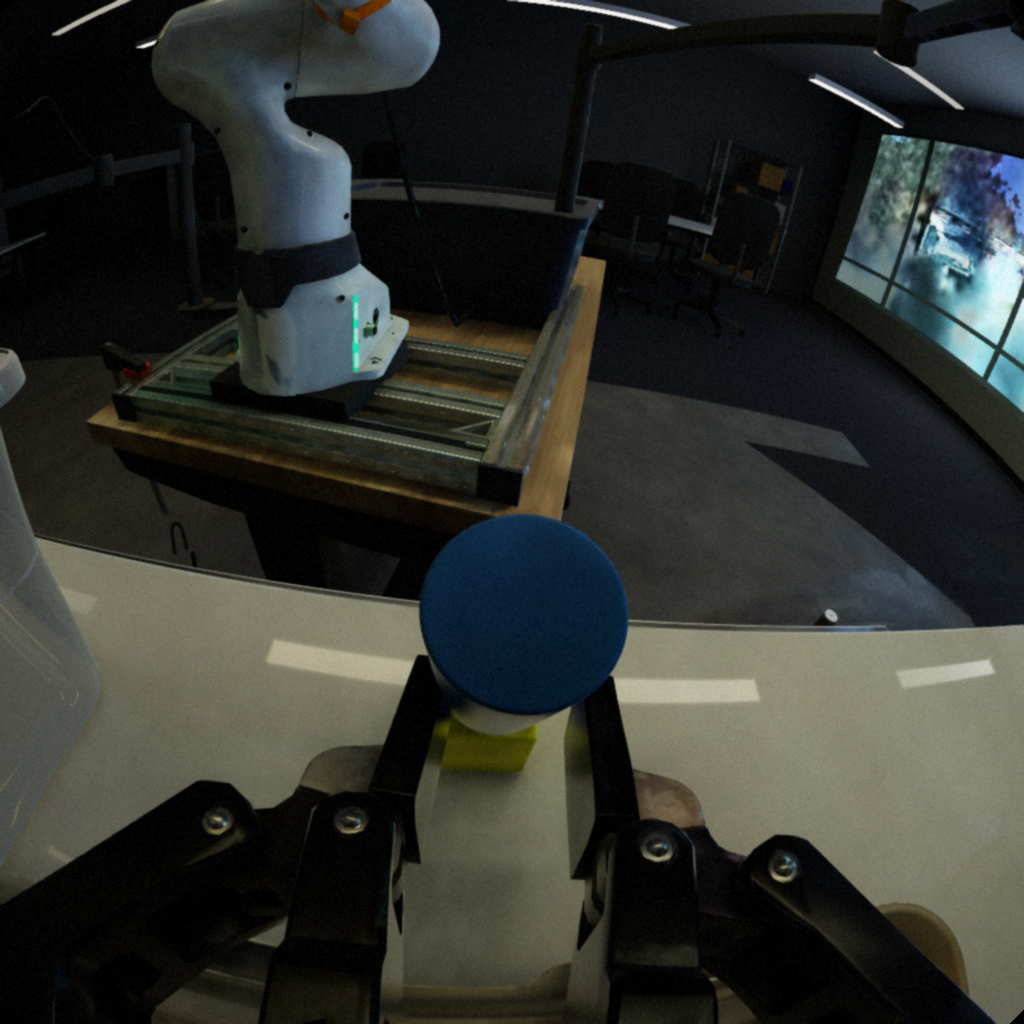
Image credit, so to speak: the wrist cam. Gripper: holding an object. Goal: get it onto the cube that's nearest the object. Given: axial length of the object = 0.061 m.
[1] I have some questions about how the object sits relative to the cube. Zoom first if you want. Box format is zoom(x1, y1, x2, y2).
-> zoom(300, 390, 720, 810)
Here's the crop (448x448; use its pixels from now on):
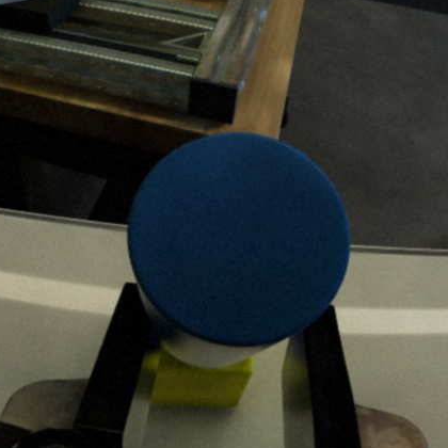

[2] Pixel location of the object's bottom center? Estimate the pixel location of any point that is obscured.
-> (210, 306)

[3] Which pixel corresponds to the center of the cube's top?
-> (194, 319)

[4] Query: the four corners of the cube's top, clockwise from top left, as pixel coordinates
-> (141, 269), (248, 274), (255, 372), (133, 369)

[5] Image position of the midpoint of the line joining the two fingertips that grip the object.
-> (224, 329)

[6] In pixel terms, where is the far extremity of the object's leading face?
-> (222, 247)

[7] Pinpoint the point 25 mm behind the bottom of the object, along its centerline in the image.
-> (220, 286)

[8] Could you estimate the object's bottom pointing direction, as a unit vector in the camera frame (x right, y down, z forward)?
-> [-0.10, 0.47, 0.88]

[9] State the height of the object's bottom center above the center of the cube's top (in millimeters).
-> 5.7

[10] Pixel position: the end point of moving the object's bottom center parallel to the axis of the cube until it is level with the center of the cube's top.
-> (208, 317)

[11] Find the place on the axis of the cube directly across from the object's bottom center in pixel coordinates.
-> (196, 308)

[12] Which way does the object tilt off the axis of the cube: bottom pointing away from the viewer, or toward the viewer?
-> away

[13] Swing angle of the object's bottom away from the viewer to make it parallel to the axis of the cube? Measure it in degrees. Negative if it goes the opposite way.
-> -20

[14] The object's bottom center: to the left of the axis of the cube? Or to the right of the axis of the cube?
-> right

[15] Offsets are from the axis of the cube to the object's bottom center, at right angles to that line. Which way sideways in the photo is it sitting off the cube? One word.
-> right

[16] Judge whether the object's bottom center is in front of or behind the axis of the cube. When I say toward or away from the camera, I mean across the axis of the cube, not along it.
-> behind

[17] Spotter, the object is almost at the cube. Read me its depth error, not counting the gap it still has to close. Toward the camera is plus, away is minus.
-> -1.4 mm
